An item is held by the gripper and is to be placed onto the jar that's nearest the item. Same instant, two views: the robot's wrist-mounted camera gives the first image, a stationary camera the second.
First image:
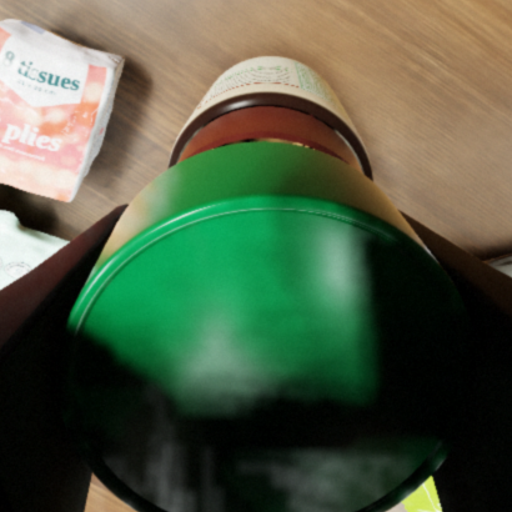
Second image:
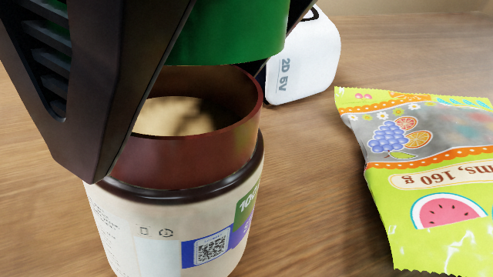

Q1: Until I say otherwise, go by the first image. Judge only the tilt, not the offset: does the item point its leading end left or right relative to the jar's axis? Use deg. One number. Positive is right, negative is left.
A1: -6
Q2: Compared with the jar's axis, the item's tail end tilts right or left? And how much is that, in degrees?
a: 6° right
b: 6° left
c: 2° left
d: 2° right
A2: a
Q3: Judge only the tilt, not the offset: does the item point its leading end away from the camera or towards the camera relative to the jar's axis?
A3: Away
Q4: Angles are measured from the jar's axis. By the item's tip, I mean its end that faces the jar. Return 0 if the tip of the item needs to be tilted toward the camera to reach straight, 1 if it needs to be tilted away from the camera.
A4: 0
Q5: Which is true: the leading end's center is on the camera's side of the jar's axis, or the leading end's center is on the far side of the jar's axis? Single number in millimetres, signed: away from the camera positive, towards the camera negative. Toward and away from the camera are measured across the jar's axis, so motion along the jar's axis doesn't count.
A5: 0
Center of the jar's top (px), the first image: (265, 235)
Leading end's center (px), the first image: (260, 290)
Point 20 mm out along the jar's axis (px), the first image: (262, 301)
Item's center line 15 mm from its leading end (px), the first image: (266, 357)
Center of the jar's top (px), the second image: (175, 86)
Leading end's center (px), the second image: (171, 33)
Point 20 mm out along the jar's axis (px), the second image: (173, 24)
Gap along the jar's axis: 18 mm
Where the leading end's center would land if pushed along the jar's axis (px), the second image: (173, 86)
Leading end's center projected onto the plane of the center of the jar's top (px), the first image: (263, 234)
